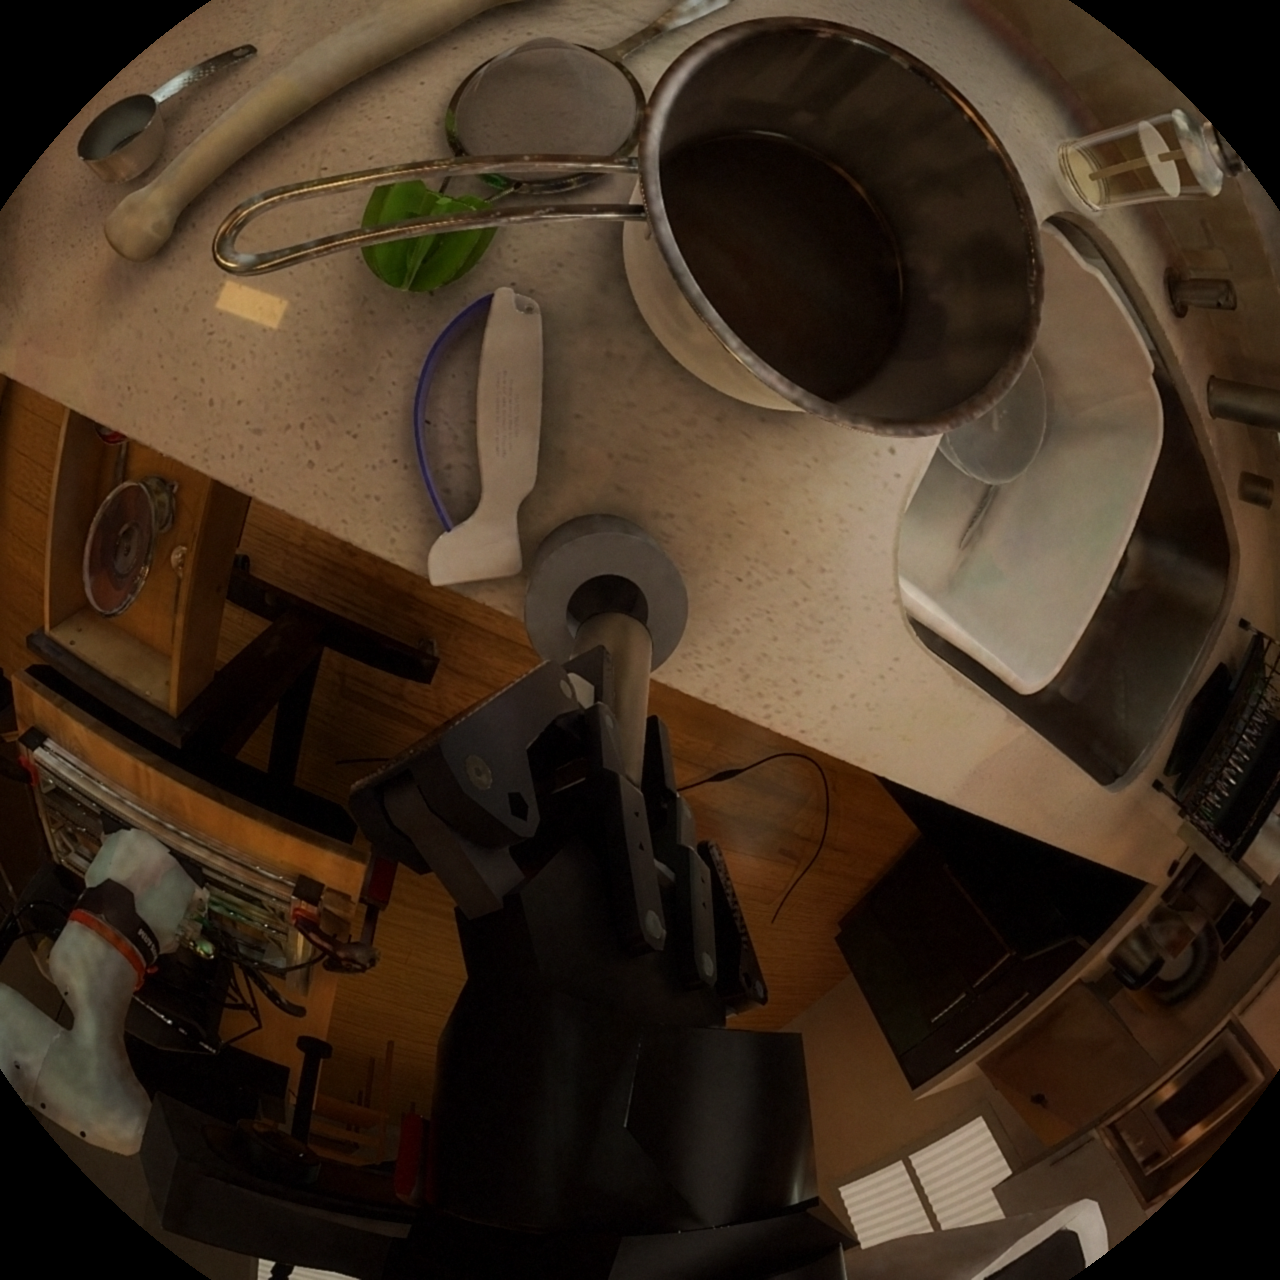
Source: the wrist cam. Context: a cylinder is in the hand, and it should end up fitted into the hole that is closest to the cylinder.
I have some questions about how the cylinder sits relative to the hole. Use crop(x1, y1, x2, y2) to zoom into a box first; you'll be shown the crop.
crop(500, 540, 690, 730)
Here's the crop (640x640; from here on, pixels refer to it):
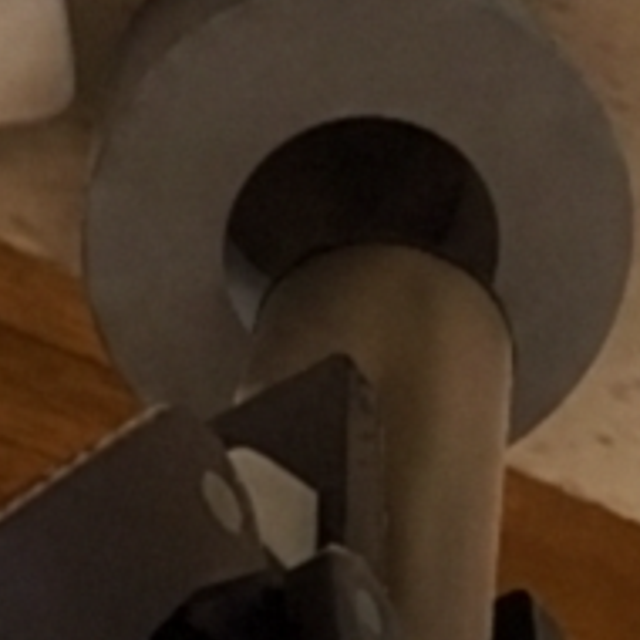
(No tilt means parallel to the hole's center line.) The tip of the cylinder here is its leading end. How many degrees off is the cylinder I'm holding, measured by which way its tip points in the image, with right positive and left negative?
15.6°
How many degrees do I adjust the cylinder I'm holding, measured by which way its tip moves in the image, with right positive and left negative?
-15.6°
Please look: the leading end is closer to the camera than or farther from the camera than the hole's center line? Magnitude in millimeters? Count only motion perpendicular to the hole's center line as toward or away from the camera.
farther, 6.9 mm
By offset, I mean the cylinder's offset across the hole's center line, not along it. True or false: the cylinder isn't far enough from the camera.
False
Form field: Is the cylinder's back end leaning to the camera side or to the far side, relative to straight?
The back end leans 8.4° to the far side.
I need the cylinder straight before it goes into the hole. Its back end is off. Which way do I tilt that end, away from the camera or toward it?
Toward the camera.
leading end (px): (384, 344)
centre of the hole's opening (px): (362, 250)
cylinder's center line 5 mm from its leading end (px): (380, 368)
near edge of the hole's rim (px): (323, 121)
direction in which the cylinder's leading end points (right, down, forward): [0.07, -0.58, 0.81]
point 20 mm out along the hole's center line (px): (380, 309)
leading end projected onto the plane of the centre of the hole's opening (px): (371, 299)
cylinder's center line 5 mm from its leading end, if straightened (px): (389, 360)
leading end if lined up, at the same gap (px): (375, 293)
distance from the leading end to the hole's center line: 6.9 mm
